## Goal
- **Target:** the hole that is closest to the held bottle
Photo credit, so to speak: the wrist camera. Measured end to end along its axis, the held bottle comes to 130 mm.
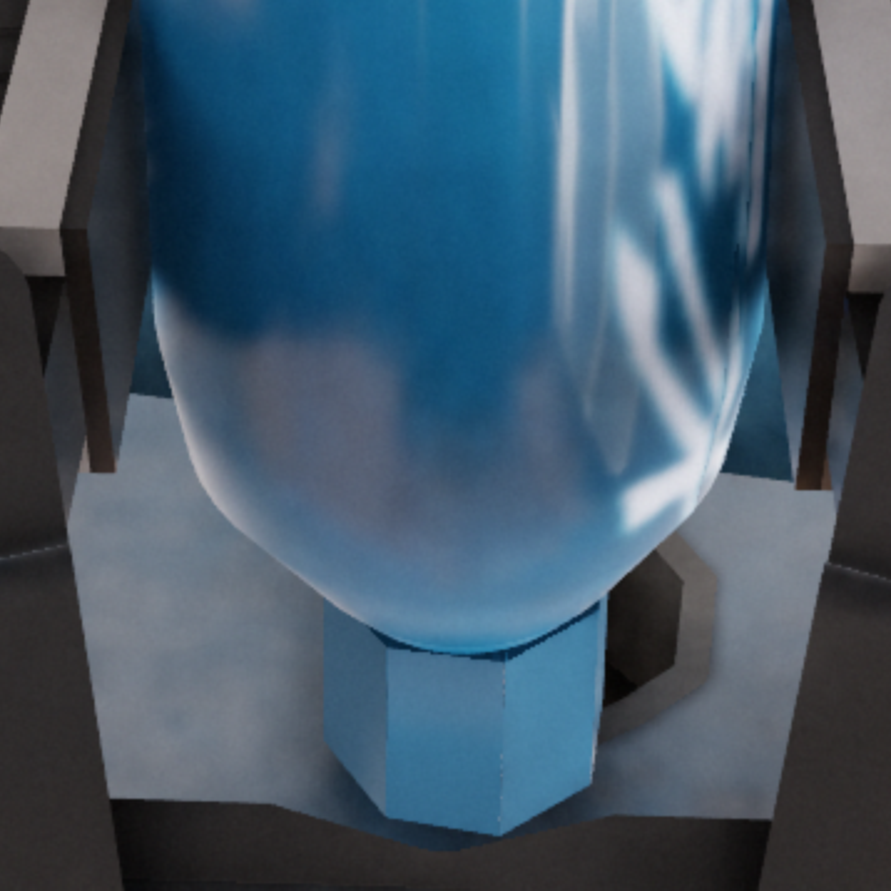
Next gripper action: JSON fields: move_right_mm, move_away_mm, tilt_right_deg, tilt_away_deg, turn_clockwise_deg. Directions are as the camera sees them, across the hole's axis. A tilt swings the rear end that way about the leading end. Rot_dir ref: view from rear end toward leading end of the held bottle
{"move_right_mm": 6.2, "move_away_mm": 15.5, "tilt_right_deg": 0, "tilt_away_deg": -3, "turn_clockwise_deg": 0}
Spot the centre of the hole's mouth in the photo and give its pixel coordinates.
(546, 602)
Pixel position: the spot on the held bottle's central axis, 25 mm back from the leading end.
(465, 452)
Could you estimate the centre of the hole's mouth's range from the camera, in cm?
21.3 cm
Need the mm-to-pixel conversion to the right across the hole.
12.2
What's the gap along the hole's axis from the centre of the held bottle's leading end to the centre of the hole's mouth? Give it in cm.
0.34 cm
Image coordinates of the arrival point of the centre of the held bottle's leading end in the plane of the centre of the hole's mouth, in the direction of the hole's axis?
(464, 754)
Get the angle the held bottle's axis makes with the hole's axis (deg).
3°
